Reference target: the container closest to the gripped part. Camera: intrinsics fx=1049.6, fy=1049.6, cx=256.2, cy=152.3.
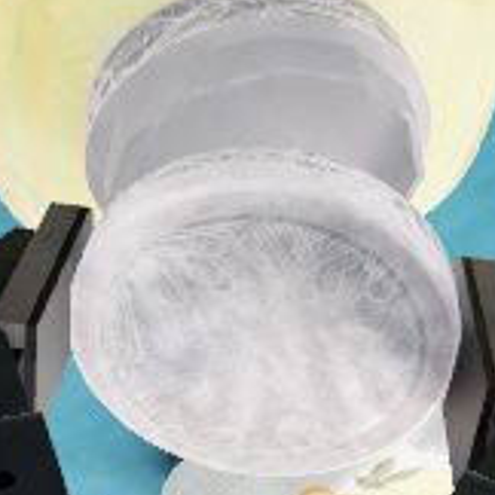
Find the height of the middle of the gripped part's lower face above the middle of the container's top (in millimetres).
19
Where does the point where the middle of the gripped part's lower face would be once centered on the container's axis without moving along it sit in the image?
(289, 274)
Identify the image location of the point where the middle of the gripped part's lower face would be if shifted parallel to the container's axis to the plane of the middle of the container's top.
(247, 220)
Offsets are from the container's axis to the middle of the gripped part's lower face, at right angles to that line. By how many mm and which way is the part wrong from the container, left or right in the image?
5 mm left
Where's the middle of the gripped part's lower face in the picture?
(265, 305)
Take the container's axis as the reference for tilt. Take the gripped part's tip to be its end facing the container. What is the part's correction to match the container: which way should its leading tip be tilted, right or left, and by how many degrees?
Left, 12 degrees
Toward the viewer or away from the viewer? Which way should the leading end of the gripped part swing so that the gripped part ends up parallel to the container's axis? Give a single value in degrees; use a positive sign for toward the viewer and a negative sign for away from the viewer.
+15
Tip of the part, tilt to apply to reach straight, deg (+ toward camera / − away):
15°
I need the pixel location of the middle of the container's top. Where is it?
(269, 189)
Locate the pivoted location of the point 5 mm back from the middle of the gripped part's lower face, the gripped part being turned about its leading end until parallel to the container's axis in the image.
(271, 330)
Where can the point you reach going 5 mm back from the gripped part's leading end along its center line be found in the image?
(263, 326)
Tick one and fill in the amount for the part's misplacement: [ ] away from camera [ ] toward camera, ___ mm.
Away from camera, 7 mm
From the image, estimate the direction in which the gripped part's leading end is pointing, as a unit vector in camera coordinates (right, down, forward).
[0.08, -0.54, 0.84]
